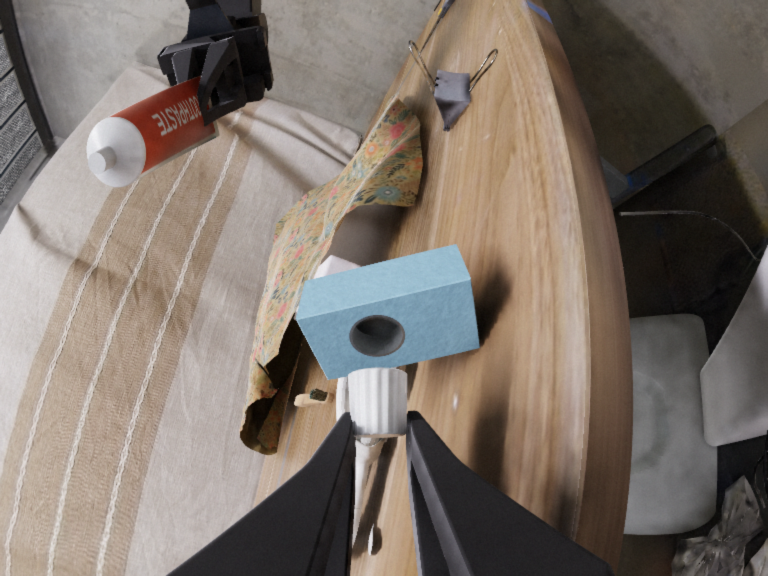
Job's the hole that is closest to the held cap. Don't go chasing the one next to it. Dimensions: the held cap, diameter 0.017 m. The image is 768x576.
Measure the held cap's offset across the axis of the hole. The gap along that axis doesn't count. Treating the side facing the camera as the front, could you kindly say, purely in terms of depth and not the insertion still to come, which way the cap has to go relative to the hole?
Toward the back
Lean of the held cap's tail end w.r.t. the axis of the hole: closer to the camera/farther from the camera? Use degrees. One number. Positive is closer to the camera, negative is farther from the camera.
-29
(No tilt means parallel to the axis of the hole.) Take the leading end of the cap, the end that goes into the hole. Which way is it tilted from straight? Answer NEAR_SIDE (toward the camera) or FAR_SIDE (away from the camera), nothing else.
NEAR_SIDE
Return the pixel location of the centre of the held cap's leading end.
(377, 374)
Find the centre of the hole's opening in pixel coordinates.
(377, 336)
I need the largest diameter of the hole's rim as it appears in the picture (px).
51 px
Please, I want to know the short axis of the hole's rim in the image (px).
38 px
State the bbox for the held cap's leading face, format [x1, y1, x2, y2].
[348, 366, 406, 380]
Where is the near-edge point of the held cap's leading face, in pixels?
(377, 367)
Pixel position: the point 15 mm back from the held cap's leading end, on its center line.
(378, 426)
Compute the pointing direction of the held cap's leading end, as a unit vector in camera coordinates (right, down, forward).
[-0.03, -0.89, 0.45]
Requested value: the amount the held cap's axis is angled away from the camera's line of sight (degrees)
76°
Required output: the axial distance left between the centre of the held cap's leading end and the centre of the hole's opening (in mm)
27 mm
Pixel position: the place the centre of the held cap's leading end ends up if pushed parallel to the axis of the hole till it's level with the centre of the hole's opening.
(375, 315)
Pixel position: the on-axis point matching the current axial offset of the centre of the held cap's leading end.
(379, 395)
